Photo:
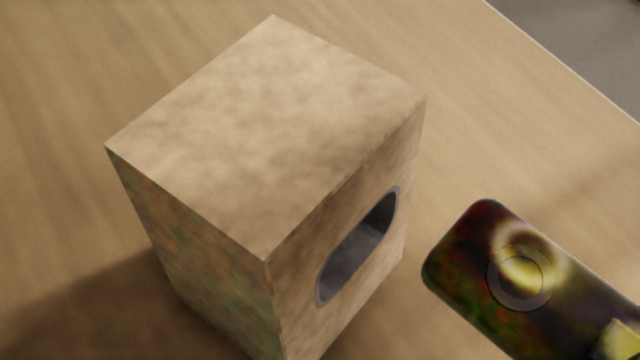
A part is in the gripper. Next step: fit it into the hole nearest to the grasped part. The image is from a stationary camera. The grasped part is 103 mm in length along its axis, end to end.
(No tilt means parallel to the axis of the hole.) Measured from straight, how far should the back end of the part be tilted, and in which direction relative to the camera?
6.8°, toward the camera
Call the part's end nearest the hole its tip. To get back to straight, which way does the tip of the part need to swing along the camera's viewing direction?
Away from the camera
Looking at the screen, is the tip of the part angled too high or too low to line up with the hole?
Too high
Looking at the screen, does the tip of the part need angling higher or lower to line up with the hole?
Lower
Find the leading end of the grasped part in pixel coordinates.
(447, 232)
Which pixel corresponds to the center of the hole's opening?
(359, 246)
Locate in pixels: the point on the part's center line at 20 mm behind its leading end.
(520, 290)
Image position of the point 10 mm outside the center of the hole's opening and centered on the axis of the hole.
(393, 268)
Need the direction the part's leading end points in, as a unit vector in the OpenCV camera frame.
[-0.74, -0.61, 0.28]
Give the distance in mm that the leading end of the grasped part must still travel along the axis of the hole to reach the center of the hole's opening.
17 mm
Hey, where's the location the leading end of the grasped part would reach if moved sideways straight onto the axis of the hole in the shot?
(416, 284)
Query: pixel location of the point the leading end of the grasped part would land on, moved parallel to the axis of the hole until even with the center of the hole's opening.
(388, 196)
